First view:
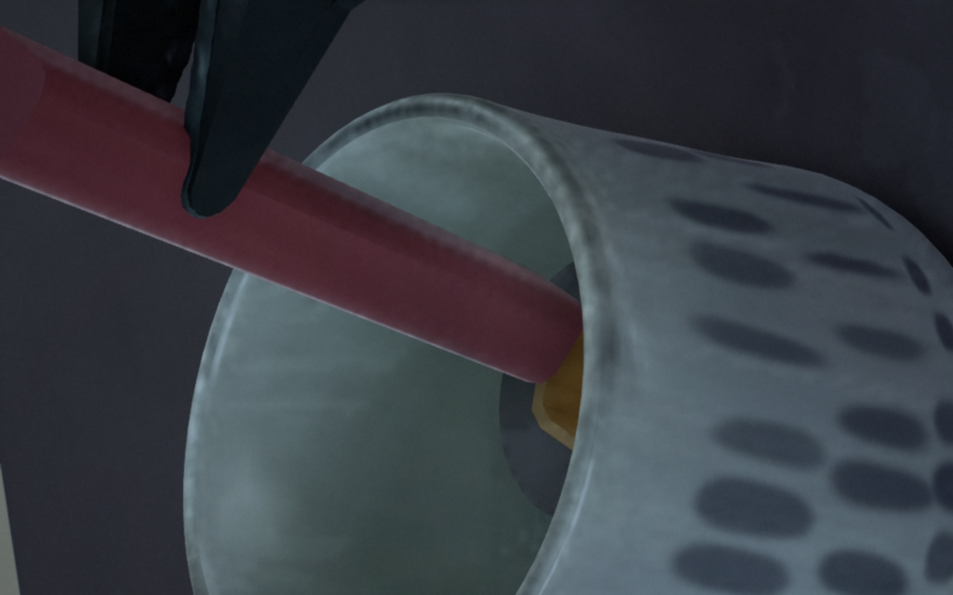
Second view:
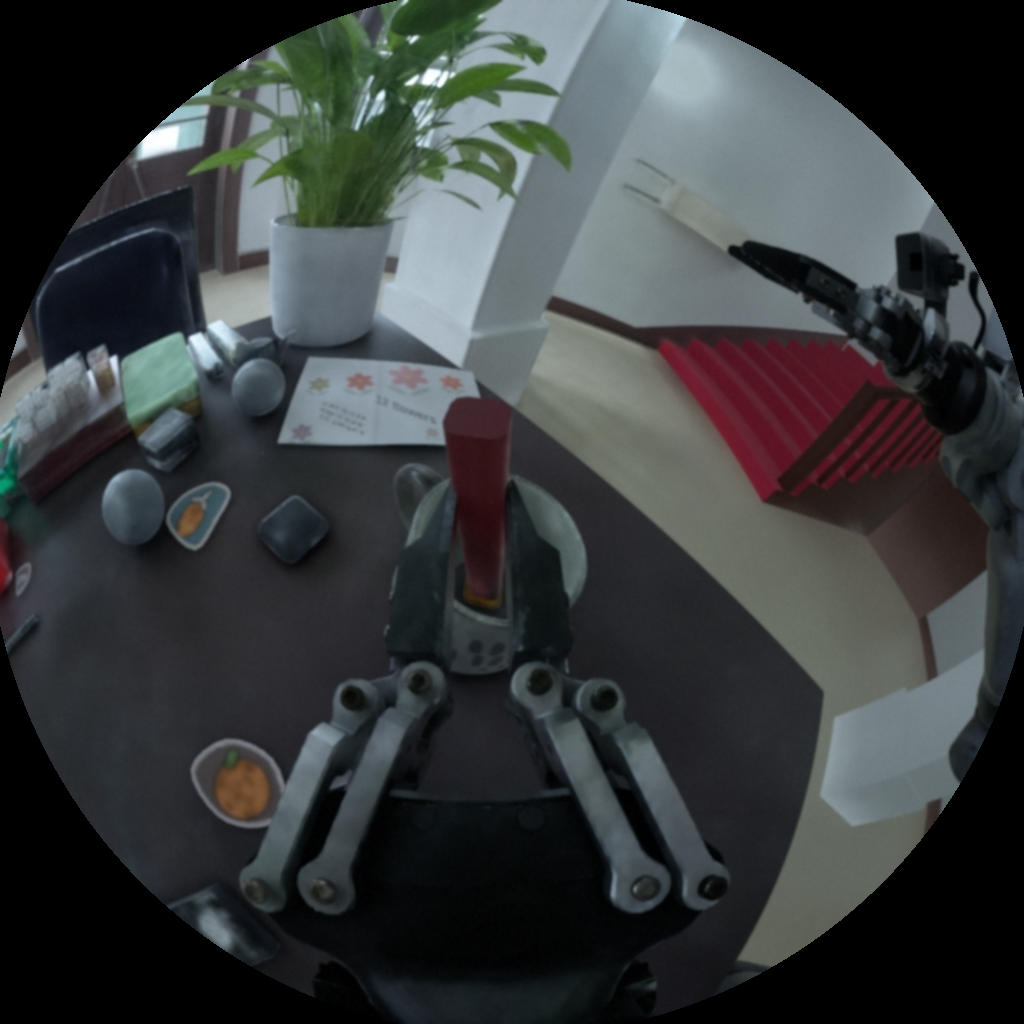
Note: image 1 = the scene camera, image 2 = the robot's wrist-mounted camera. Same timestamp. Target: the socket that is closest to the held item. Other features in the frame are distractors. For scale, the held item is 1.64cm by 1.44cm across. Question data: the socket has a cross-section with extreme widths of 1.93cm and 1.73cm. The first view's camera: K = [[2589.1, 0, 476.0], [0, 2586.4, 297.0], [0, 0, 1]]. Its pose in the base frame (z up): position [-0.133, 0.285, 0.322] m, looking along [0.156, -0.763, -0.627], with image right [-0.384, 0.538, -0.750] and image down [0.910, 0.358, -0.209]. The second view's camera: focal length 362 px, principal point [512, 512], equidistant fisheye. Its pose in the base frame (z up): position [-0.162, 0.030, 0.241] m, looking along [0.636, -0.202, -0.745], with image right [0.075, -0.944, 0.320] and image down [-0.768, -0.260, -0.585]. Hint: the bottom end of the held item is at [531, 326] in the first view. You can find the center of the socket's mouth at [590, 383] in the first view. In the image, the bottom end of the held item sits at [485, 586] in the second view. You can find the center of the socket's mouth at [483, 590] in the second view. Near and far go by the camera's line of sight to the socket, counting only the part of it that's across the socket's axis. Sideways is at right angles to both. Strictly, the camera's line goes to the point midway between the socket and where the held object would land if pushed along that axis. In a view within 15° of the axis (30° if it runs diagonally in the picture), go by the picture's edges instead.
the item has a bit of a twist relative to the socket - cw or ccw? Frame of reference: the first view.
cw
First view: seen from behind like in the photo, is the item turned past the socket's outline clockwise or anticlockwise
clockwise
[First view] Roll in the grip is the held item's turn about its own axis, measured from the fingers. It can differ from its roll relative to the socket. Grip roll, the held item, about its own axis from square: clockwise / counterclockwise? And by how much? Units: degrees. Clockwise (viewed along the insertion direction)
12° clockwise
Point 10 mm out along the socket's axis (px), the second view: [488, 583]
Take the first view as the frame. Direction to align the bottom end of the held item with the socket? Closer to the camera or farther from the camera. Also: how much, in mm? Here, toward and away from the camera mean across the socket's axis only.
4 mm farther
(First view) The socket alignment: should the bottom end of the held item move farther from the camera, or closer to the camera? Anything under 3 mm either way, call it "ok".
Farther
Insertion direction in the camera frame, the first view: [0.75, 0.21, 0.63]
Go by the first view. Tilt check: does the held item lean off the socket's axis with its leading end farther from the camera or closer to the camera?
Farther
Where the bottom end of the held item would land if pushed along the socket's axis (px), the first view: [618, 350]
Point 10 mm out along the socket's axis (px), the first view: [543, 371]
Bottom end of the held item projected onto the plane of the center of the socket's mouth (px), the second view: [477, 599]
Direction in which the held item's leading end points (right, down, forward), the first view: [0.52, 0.22, 0.82]
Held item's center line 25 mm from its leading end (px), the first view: [442, 288]
